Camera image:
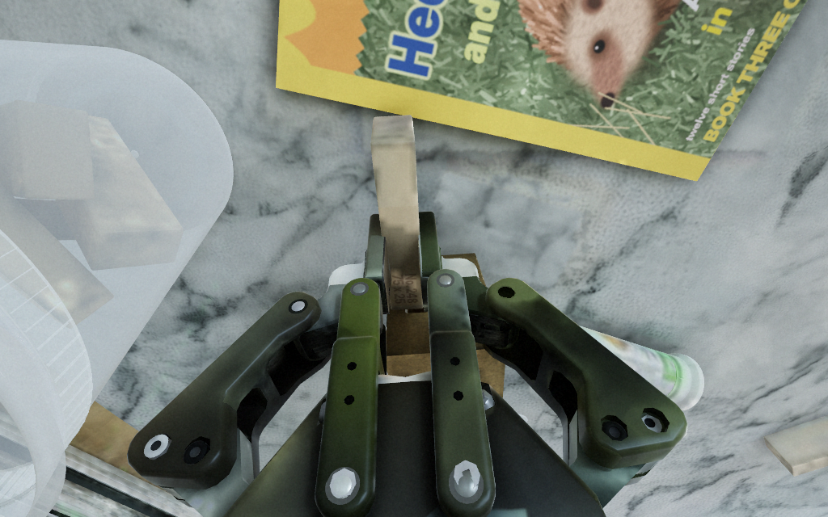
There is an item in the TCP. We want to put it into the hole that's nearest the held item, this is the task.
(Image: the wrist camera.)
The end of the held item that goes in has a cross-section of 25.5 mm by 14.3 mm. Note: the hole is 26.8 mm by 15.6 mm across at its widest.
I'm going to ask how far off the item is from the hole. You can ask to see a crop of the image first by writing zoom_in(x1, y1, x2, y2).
zoom_in(320, 40, 600, 320)
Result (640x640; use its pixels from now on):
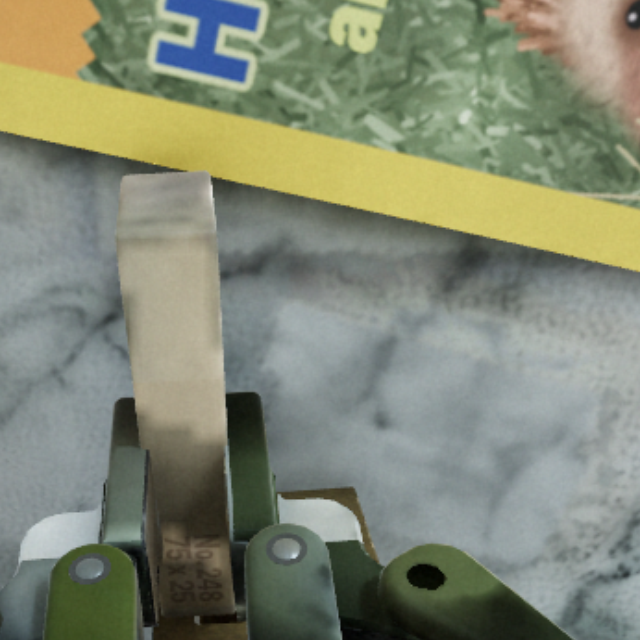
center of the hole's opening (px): (232, 581)
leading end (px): (197, 572)
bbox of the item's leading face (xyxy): [161, 528, 236, 621]
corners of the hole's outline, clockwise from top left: (193, 547), (265, 541), (277, 620), (194, 626)
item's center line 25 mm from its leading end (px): (188, 472)
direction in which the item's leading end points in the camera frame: [0.05, 0.78, 0.62]
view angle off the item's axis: 47°
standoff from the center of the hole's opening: 0.0026 m
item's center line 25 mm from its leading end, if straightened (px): (186, 462)
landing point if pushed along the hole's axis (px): (198, 582)

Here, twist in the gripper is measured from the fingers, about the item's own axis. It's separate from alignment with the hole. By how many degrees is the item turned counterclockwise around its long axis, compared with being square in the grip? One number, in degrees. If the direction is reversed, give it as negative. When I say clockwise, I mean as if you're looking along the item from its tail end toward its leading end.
1

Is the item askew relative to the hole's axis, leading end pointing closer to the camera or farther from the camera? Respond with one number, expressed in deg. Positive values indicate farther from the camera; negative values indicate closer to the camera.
8

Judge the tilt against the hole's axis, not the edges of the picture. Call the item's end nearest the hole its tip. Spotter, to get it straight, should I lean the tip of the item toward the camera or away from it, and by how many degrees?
Toward the camera, 8°

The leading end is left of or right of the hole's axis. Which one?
left

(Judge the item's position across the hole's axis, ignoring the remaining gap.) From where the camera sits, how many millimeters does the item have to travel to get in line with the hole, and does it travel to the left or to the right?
6.9 mm, to the right

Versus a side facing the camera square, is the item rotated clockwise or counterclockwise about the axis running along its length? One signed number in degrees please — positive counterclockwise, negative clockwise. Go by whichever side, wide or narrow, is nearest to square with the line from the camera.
-2
